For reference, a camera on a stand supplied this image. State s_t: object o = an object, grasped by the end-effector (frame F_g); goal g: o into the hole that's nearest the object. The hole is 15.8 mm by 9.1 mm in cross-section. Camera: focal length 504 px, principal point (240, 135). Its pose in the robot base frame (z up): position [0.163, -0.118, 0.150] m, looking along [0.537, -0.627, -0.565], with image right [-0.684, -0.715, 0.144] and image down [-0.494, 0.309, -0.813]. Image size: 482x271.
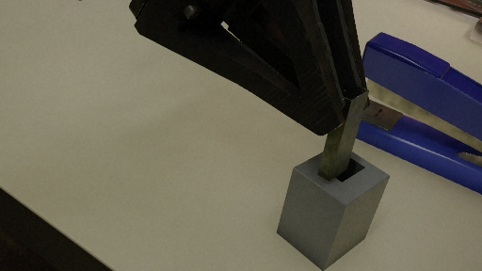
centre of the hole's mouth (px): (344, 168)
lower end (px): (332, 171)
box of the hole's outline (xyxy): [323, 155, 365, 182]
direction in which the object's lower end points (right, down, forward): [-0.12, 0.84, 0.54]
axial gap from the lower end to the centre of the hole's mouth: 1 mm

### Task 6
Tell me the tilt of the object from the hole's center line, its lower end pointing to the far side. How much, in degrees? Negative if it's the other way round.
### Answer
-1

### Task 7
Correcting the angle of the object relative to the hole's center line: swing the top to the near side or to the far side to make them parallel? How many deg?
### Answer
near side, 1°

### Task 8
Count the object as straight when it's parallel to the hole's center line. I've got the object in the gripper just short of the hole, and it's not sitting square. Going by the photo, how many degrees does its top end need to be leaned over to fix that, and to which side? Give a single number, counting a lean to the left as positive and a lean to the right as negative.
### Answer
-2°

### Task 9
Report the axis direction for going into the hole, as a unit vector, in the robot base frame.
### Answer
[0.00, 0.00, -1.00]

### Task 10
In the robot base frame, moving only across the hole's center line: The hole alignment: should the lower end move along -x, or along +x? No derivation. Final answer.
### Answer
-x

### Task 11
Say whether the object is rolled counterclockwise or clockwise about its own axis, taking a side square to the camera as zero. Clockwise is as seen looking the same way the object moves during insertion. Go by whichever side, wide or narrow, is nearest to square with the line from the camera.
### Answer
clockwise

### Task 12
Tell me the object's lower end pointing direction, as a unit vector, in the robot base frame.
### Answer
[-0.04, 0.01, -1.00]

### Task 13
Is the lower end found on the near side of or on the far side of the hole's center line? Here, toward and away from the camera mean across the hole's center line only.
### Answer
near side
